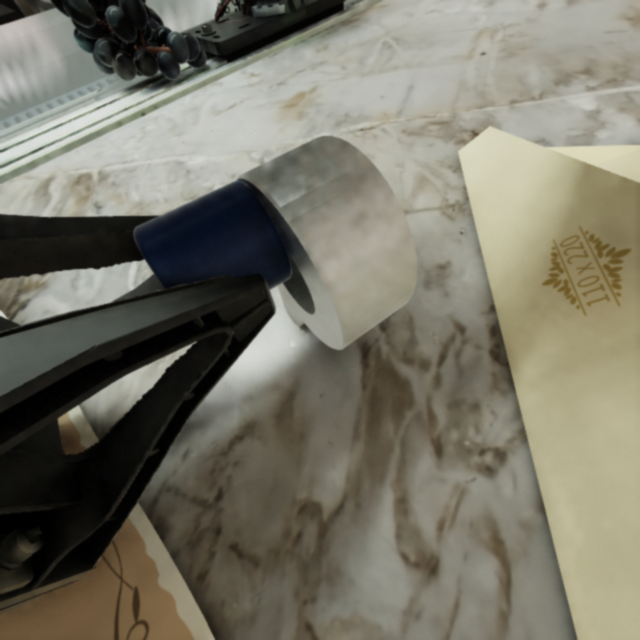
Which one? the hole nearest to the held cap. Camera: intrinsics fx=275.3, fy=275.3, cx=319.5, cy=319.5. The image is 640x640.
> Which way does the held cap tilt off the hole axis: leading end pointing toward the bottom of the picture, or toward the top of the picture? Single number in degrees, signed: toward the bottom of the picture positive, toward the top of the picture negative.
1

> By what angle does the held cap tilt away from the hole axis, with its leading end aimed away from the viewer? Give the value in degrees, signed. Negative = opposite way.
1

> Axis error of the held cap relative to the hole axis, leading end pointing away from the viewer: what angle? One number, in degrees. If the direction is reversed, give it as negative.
1

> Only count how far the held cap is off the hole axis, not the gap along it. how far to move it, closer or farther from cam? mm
farther, 5 mm

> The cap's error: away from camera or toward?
Toward the camera.

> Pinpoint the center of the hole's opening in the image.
(286, 273)

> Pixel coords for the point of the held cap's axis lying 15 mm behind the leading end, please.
(209, 261)

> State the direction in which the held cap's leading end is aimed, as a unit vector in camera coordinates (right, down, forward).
[0.81, -0.53, 0.24]

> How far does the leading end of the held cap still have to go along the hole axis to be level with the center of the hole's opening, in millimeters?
1 mm

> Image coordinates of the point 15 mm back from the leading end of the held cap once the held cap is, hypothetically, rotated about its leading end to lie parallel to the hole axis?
(210, 262)

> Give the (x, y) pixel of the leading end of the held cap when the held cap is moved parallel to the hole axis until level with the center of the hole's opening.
(266, 231)
